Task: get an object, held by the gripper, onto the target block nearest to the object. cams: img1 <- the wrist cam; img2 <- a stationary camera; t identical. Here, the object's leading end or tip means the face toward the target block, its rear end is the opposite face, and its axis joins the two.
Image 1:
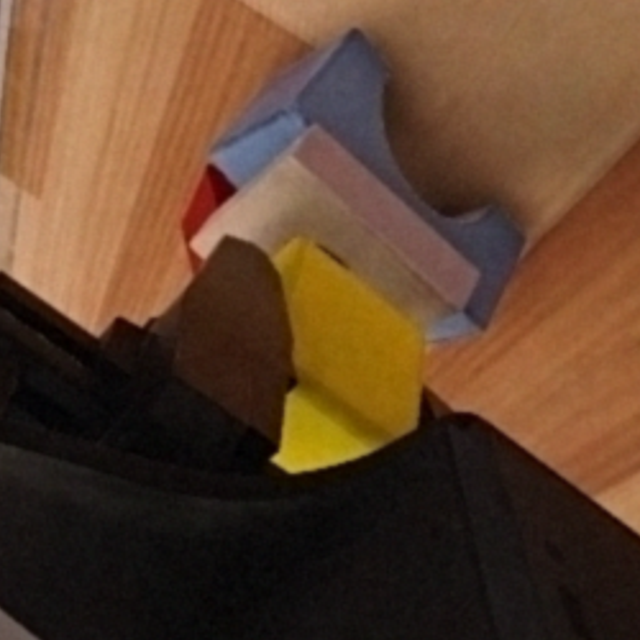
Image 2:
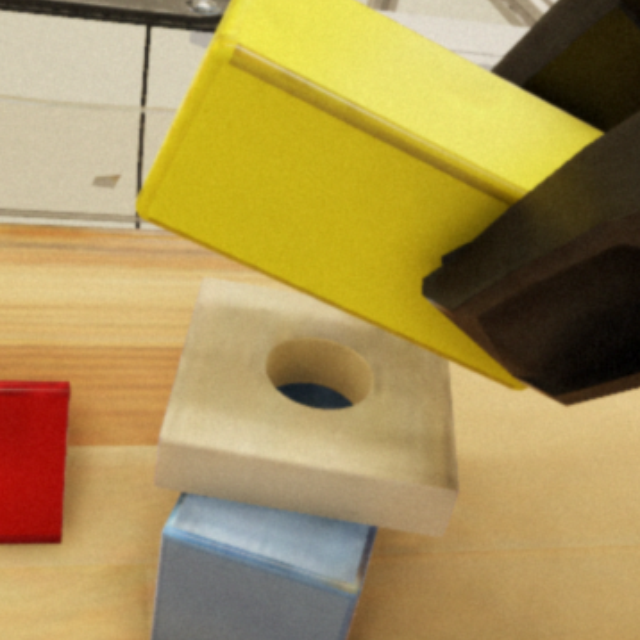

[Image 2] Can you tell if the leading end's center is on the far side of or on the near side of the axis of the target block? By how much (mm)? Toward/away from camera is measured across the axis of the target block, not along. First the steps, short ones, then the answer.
Image 2: leading end at [345, 249], target block at [318, 371]
Image 1: leading end at [256, 367], target block at [313, 276]
Let g be the gap along the axis, d the offset away from image 2's camera, and s the offset to the right in image 2
s ≈ 0.0 mm
In image 2 it looks 18.2 mm out along the axis: 0.78 g + 0.63 d = 18.2
In image 1 it looks 0.3 mm across the axis (right is positive): -0.95 d + 0.32 s = 0.3
Solving: g = 23.6 mm, d = -0.3 mm
Final answer: near side, 0.3 mm

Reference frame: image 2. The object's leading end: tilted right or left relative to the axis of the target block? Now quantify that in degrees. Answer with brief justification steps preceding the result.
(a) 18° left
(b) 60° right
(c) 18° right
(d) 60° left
Leading end at [345, 249]
20 mm back along its center line: [414, 150]
If it were straight, that would be at [372, 126]
The difference has a component of 46.1 px right
At about 7.46 px/mm, that's 46.1 / 7.46 = 6.2 mm
Its rear end leans asin(6.2 / 20) = 18° that way, so its leading end points left
Final answer: a

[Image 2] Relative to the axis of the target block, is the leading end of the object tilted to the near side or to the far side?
far side
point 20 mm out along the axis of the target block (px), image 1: [264, 350]
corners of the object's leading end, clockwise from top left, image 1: [107, 398], [301, 228], [431, 329], [220, 477]
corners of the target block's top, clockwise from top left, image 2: [202, 273], [448, 316], [462, 491], [153, 440]
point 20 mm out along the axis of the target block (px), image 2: [340, 268]
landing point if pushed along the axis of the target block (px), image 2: [318, 372]
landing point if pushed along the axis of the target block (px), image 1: [314, 277]

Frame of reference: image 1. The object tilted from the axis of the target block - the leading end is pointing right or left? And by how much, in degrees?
left, 12°
